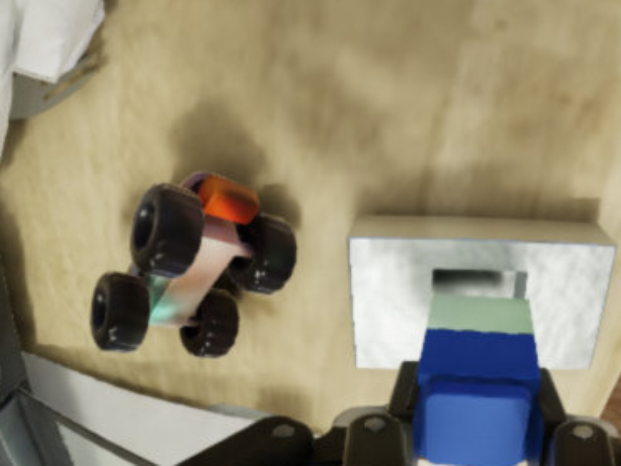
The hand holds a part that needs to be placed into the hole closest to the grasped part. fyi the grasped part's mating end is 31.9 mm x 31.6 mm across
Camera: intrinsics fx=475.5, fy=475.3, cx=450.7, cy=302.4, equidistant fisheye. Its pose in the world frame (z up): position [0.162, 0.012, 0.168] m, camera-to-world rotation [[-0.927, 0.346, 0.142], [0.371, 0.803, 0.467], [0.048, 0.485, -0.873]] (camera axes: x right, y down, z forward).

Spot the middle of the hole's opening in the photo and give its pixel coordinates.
[477, 312]
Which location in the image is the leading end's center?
[478, 336]
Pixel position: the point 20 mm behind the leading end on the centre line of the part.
[478, 373]
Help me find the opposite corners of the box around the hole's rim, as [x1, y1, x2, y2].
[429, 268, 528, 350]
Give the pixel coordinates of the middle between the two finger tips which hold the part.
[474, 393]
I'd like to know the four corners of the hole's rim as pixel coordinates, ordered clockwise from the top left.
[432, 268], [528, 271], [517, 350], [429, 350]
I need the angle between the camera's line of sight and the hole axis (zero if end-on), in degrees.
31
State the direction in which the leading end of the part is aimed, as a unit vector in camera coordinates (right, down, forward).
[0.05, -0.50, 0.87]
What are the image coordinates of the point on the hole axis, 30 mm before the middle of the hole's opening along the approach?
[486, 361]
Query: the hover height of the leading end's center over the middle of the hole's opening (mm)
11.3
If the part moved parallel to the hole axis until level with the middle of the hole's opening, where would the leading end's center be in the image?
[475, 319]
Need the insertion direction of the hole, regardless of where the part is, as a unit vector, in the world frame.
[0.00, 0.00, -1.00]
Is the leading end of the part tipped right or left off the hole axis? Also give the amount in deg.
6 degrees right
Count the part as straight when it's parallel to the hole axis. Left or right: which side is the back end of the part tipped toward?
Left
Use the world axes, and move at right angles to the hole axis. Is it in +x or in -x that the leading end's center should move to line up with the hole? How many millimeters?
1.8 mm -x
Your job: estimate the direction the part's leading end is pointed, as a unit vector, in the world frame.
[-0.10, 0.02, -1.00]
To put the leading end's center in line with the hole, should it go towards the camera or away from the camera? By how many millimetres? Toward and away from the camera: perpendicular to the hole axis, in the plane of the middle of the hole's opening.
2.9 mm towards
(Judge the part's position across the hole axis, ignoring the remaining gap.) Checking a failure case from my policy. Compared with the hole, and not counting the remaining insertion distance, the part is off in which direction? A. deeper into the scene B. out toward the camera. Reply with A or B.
A
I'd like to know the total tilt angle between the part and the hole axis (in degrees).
6
